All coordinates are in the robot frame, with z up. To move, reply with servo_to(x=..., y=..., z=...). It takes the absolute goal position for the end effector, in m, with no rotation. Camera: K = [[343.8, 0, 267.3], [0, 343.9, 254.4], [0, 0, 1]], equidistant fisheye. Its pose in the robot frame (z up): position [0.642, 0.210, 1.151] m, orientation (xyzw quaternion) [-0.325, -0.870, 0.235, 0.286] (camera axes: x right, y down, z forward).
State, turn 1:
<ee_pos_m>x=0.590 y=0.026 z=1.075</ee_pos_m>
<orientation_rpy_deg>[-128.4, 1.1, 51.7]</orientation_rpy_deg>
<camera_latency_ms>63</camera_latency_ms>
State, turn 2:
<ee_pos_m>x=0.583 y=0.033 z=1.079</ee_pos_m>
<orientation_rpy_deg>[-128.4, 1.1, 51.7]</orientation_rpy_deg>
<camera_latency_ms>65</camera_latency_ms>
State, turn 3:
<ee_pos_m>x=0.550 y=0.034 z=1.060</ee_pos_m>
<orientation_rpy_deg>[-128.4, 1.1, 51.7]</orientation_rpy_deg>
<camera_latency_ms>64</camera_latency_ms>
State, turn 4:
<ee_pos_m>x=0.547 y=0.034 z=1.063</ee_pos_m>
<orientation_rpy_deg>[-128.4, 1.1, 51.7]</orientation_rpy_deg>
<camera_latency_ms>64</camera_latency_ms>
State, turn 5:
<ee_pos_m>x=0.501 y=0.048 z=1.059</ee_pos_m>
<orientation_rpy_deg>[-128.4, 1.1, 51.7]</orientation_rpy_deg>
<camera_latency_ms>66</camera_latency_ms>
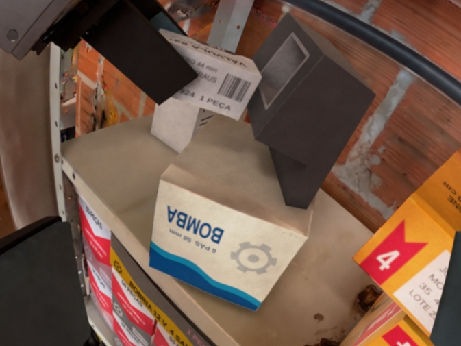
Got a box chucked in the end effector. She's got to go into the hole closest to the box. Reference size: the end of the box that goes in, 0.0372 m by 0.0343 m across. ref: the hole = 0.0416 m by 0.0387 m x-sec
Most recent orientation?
[-128.4, 1.1, 51.7]
